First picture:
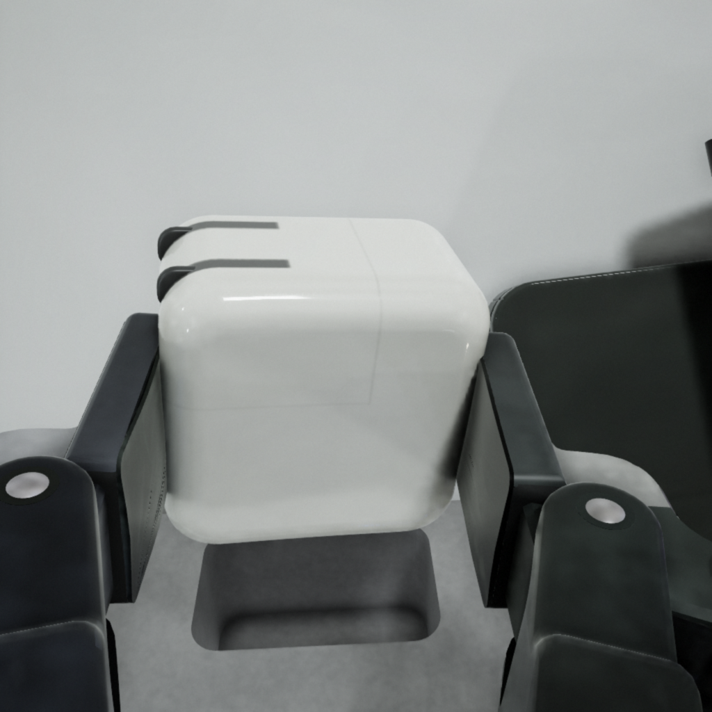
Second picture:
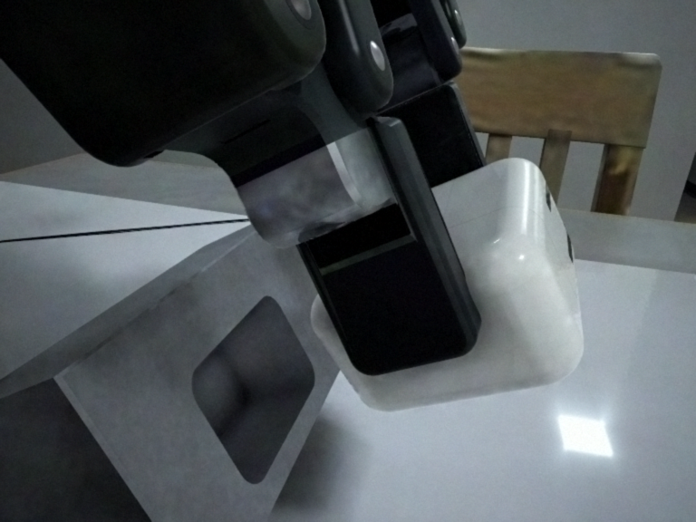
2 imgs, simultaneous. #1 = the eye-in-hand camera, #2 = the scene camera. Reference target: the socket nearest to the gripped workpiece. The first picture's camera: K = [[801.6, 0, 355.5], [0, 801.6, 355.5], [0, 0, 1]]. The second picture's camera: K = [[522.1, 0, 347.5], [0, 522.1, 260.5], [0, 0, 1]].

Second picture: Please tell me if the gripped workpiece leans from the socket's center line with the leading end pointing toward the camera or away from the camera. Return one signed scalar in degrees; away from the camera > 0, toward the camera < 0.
7
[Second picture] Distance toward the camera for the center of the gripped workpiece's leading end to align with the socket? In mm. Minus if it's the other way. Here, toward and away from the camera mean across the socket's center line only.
-3.0
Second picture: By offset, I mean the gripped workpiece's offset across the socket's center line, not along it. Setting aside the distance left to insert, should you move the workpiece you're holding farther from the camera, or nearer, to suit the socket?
Farther
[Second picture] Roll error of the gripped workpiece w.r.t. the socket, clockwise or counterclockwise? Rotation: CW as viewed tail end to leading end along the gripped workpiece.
counterclockwise
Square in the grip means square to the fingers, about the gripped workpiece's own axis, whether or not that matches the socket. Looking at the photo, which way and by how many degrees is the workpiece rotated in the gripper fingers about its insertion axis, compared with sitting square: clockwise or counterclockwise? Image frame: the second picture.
counterclockwise, 10°
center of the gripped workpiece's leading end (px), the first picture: (302, 490)
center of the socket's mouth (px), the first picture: (316, 581)
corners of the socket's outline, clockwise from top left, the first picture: (207, 531), (426, 521), (444, 639), (186, 652)
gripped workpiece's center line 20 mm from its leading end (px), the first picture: (311, 393)
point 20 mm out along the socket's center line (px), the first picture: (310, 506)
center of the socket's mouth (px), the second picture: (263, 378)
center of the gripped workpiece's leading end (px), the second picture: (358, 308)
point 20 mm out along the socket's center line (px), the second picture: (330, 357)
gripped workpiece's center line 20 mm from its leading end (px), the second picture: (437, 285)
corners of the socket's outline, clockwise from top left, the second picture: (270, 289), (319, 377), (254, 496), (182, 381)
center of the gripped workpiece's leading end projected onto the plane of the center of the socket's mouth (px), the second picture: (247, 348)
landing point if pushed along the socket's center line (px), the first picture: (313, 618)
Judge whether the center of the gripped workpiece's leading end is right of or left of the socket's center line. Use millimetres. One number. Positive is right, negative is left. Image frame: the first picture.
-1.1
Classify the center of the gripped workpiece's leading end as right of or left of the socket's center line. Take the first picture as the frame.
left
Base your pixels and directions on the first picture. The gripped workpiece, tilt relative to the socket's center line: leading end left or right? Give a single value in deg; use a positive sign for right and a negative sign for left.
-8
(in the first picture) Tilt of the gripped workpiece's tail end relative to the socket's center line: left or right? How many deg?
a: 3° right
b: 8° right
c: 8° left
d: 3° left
b
